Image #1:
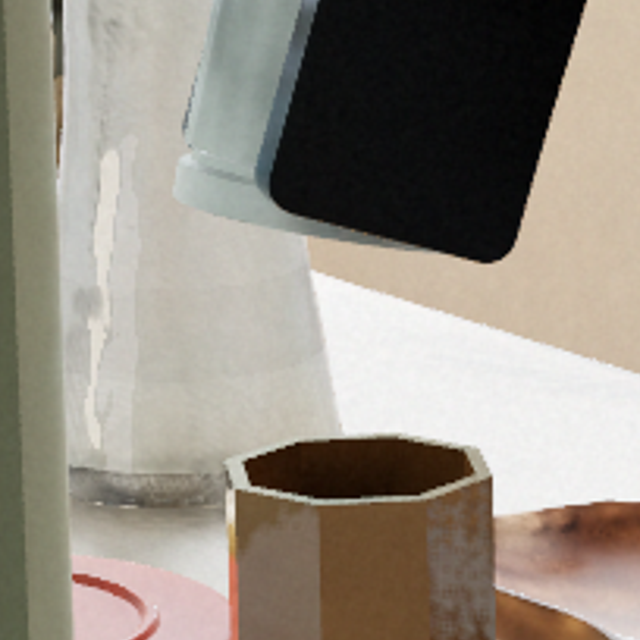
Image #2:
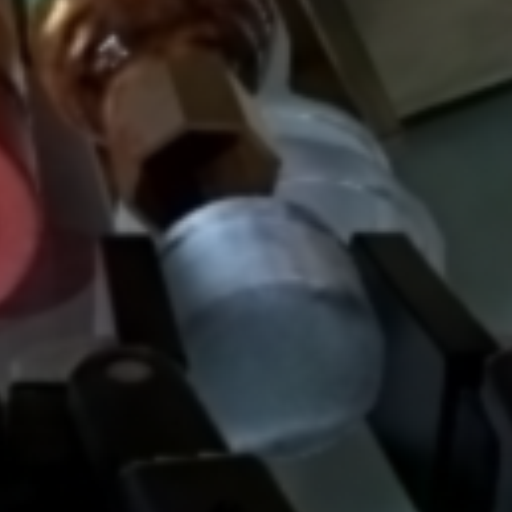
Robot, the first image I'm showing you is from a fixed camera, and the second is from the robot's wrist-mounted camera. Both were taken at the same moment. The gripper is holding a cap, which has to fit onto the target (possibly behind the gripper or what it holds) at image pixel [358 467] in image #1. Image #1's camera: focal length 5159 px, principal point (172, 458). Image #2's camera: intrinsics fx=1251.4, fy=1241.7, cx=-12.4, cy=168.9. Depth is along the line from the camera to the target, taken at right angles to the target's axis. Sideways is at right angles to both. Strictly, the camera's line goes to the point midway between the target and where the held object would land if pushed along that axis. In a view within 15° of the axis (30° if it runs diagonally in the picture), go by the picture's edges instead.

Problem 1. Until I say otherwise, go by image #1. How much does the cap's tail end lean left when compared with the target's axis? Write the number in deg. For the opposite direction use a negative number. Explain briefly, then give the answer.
Leading end at (341, 224)
10 mm back along its center line: (360, 109)
If it were straight, that would be at (339, 109)
The difference has a component of 21.3 px right
At about 11.68 px/mm, that's 21.3 / 11.68 = 1.8 mm
Its tail end leans asin(1.8 / 10) = 10° that way, so its leading end points left
Answer: -10

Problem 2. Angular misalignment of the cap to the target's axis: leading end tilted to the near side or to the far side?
Near side

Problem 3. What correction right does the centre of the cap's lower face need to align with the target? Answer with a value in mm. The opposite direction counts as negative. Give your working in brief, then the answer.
Leading end at (341, 224), target at (358, 467)
Gap along the axis ≈ 22.3 mm
Pushed straight on, it lands at (347, 473)
Its miss has a component of 11.4 px left
Scale that way ≈ 11.45 px/mm
Offset = 11.4 / 11.45 = 1.0 mm
Answer: 1.0

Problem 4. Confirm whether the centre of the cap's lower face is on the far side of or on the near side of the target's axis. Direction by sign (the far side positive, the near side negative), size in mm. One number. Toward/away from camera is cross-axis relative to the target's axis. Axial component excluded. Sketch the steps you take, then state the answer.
Image #1: leading end at (341, 224), target at (358, 467)
Image #2: leading end at (245, 291), target at (201, 184)
Let g be the gap along the axis, d the offset away from image #1's camera, and s the offset to the right in image #1
s ≈ -1.0 mm
In image #1 it looks 21.0 mm out along the axis: 0.96 g + 0.27 d = 21.0
In image #2 it looks 1.0 mm across the axis (right is positive): -0.86 d + 0.52 s = 1.0
Solving: g = 22.4 mm, d = -1.8 mm
Answer: -1.8

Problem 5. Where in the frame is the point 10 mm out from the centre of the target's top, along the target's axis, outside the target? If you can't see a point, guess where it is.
(356, 356)

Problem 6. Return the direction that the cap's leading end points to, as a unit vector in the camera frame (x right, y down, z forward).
[-0.16, 0.98, 0.15]

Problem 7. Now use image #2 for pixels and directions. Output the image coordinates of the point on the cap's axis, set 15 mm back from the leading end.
(266, 353)

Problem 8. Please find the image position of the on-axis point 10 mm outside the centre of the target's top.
(216, 226)

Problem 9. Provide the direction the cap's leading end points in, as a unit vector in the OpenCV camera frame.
[0.01, -0.43, 0.90]

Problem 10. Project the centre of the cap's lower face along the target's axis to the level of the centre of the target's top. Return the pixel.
(211, 190)
